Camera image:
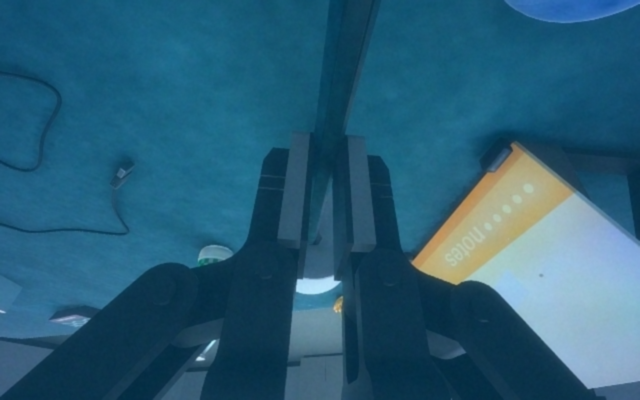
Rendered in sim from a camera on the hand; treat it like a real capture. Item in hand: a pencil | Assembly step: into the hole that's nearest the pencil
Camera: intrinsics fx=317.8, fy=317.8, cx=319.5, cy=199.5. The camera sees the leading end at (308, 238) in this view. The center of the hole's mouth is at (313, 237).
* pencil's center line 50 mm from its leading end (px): (314, 208)
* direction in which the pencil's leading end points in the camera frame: [-0.08, 0.37, 0.92]
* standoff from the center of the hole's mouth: 2.2 mm
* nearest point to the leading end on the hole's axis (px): (313, 235)
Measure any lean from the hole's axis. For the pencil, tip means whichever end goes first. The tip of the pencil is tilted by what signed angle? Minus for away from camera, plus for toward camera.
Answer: -13°
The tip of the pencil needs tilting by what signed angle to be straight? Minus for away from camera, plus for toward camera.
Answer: +13°
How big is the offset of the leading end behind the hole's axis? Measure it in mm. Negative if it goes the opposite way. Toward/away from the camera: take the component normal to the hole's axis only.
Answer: -1.8
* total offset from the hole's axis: 3.1 mm
